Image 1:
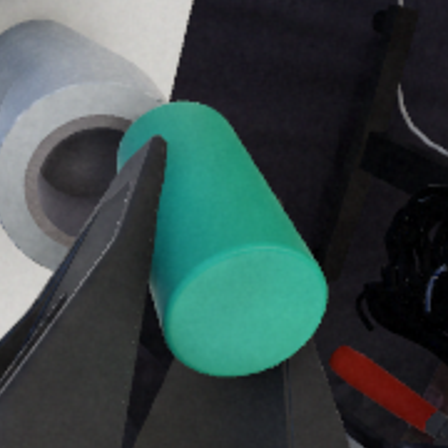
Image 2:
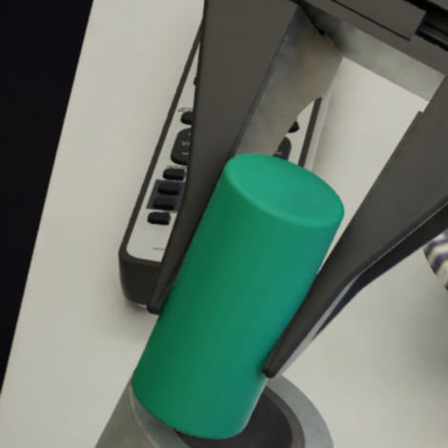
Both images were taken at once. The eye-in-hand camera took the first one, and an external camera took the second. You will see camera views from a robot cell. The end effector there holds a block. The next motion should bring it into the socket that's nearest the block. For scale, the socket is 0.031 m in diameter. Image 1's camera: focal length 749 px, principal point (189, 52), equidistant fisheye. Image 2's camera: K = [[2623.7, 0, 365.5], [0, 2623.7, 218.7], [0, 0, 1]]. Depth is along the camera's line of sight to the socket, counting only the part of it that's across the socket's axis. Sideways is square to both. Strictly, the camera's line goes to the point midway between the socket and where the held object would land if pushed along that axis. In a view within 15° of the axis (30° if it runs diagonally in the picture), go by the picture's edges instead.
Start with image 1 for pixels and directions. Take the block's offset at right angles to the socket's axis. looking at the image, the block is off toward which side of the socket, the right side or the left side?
the right side

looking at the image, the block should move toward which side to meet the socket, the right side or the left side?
the left side

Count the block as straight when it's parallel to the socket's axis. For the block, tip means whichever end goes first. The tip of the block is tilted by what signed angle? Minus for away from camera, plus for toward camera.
+7°

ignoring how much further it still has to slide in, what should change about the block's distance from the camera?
make it farther

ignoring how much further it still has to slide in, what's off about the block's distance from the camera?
it's too close
